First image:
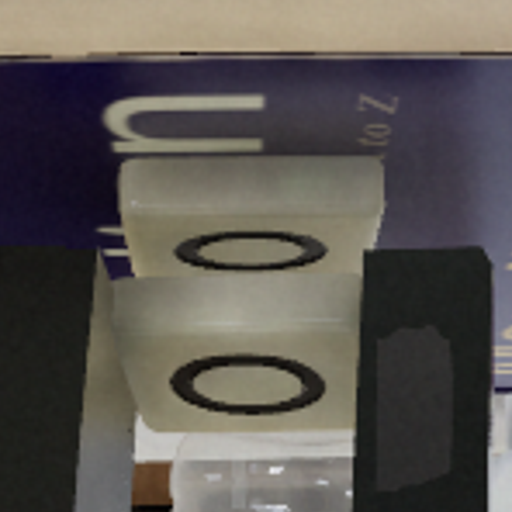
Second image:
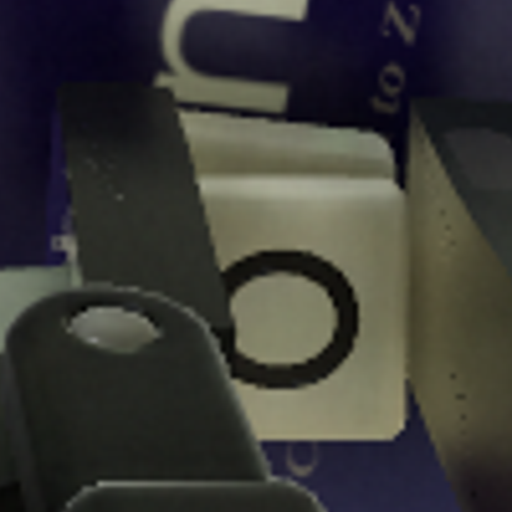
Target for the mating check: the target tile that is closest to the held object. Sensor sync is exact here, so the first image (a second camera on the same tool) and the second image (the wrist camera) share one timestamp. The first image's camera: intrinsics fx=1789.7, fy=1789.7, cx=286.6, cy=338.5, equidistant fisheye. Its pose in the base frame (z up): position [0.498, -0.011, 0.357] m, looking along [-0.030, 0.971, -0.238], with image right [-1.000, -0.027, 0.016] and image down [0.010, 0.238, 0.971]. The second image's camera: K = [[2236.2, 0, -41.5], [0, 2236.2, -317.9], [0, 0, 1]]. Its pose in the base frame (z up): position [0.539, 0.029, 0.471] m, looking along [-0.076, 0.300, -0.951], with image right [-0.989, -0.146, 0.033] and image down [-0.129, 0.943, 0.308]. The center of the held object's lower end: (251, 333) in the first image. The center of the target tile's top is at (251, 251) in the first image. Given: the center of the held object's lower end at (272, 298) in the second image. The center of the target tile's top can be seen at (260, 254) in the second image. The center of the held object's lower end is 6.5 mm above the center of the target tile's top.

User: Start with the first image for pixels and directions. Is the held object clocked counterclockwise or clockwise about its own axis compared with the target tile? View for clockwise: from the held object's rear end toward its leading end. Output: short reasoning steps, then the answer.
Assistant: Across its leading end, its midline runs from (125, 335) to (378, 330)
Matched to the target tile, that would run from (123, 328) to (378, 338)
So it's rolled about 8° counterclockwise
Answer: Counterclockwise
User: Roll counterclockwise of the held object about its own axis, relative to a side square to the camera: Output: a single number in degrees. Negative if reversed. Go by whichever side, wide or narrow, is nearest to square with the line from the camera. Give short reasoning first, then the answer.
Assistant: Across its leading end, its midline runs from (125, 335) to (378, 330)
Square to the camera, that would run from (123, 327) to (378, 338)
So it's rolled about 8° counterclockwise
Answer: 8
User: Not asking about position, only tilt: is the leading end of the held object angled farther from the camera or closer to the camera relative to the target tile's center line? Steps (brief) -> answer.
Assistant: If it were straight, the held object would be seen about 76° from end-on
It's seen about 64° from end-on
Its rear end leans 76 - 64 = 12° closer to the camera, so its leading end points farther from the camera
Answer: Farther
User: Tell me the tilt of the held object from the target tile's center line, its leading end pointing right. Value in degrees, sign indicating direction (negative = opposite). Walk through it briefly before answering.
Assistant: Leading end at (251, 333)
10 mm back along its center line: (245, 455)
If it were straight, that would be at (252, 463)
The difference has a component of 6.7 px left
At about 13.58 px/mm, that's 6.7 / 13.58 = 0.5 mm
Its rear end leans asin(0.5 / 10) = 3° that way, so its leading end points right
Answer: 3
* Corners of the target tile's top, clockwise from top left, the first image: (116, 213), (388, 211), (369, 284), (132, 286)
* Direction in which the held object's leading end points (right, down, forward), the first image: [0.03, -0.90, 0.44]
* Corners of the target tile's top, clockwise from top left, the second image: (160, 131), (404, 159), (355, 371), (118, 345)
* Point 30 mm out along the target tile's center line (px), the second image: (333, 503)
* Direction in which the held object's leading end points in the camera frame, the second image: [-0.01, -0.09, 1.00]
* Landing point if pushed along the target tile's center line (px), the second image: (259, 251)
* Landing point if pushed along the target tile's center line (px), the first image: (250, 250)
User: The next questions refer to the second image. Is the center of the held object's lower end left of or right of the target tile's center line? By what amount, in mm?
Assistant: 0.0 mm
